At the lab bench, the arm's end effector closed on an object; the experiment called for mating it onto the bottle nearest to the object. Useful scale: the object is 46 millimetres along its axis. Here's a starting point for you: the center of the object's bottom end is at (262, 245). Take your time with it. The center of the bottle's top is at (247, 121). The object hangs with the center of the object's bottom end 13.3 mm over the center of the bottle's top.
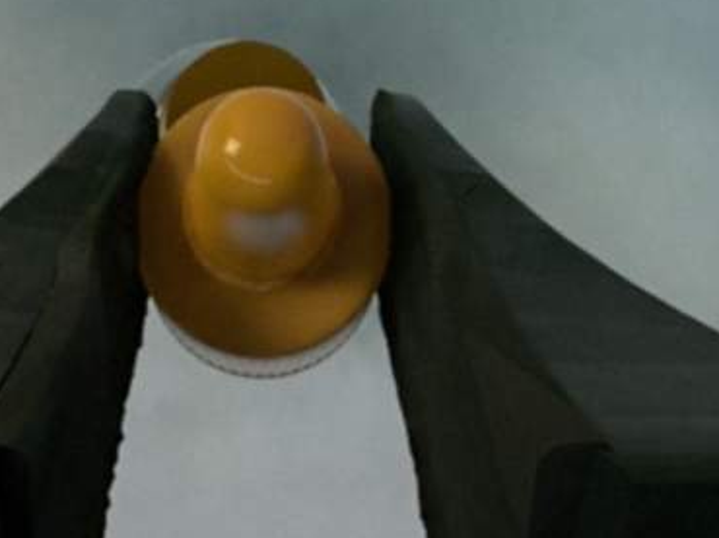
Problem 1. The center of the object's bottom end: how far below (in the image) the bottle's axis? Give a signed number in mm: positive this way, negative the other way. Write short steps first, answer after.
Lower end at (262, 245), bottle at (247, 121)
Gap along the axis ≈ 13.3 mm
Pushed straight on, it lands at (255, 246)
Its miss has a component of 124.4 px toward the bottom of the picture
Scale that way ≈ 7.0 px/mm
Offset = 124.4 / 7.0 = 17.8 mm
So: 17.8
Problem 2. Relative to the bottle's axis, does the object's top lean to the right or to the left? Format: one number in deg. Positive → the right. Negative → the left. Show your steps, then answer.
Lower end at (262, 245)
30 mm back along its center line: (262, 184)
If it were straight, that would be at (285, 244)
The difference has a component of 23.1 px to the left
At about 9.81 px/mm, that's 23.1 / 9.81 = 2.4 mm
Its top leans asin(2.4 / 30) = 5° that way, so its lower end points to the right
So: -5
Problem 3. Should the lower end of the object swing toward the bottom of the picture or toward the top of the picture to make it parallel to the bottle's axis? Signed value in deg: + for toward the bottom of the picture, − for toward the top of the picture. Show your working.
Lower end at (262, 245)
30 mm back along its center line: (262, 184)
If it were straight, that would be at (285, 244)
The difference has a component of 60.3 px toward the top of the picture
At about 10.51 px/mm, that's 60.3 / 10.51 = 5.7 mm
Its top leans asin(5.7 / 30) = 11° that way, so its lower end points toward the bottom of the picture
So: -11
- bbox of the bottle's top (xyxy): [166, 41, 328, 207]
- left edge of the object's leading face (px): (145, 247)
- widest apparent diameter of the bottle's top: 168 px
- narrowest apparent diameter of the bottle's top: 161 px
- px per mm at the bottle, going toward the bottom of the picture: 6.6
